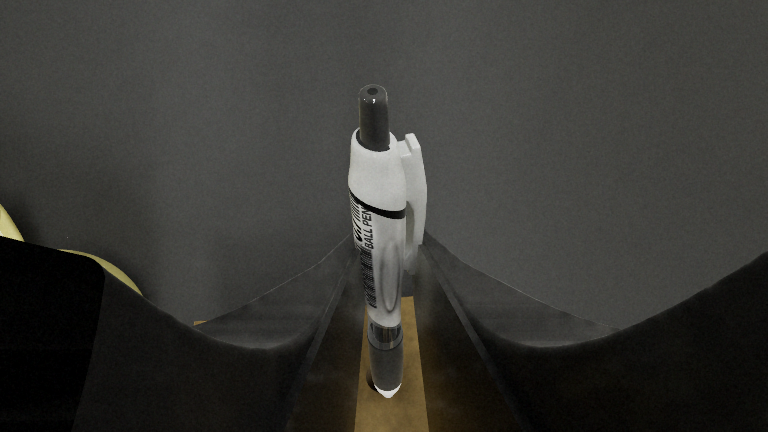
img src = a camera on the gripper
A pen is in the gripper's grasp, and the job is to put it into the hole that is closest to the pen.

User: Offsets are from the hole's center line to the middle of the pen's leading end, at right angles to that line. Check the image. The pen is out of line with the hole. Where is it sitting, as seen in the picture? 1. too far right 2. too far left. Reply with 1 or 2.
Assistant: 1
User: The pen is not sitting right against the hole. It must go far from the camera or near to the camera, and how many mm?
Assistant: Far from the camera, by 7 mm.
